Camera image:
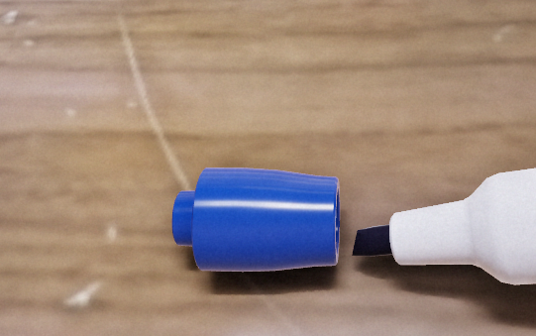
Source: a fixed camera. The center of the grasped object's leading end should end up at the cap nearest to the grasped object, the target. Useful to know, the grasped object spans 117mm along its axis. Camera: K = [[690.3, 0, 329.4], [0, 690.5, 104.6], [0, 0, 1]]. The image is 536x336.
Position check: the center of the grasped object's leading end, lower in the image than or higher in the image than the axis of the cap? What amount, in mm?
4.7 mm lower
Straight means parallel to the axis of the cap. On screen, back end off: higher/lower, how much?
Higher, 6°
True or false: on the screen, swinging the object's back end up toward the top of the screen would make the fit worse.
True
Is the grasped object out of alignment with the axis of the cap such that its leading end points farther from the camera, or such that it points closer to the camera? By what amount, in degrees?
16° farther
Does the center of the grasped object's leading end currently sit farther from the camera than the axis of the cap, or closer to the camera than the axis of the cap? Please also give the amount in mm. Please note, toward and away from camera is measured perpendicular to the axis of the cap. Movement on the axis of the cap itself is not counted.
Unclear from this view: somewhere between 2.0 mm closer and 11.0 mm farther. A closer look or another angle would help.
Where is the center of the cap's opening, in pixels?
(337, 220)
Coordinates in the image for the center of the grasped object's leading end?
(349, 248)
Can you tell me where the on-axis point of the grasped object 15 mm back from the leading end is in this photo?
(433, 240)
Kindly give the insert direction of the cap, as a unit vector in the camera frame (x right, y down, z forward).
[-1.00, -0.01, 0.07]
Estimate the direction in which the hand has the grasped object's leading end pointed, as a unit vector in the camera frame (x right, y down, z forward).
[-0.94, 0.16, 0.31]
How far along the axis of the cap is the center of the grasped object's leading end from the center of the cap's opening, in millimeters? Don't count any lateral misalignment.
2.1 mm
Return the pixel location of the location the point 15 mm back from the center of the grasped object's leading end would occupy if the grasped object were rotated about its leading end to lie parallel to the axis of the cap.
(435, 249)
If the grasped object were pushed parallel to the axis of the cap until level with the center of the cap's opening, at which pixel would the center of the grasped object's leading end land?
(337, 247)
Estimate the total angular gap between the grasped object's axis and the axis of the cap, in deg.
17
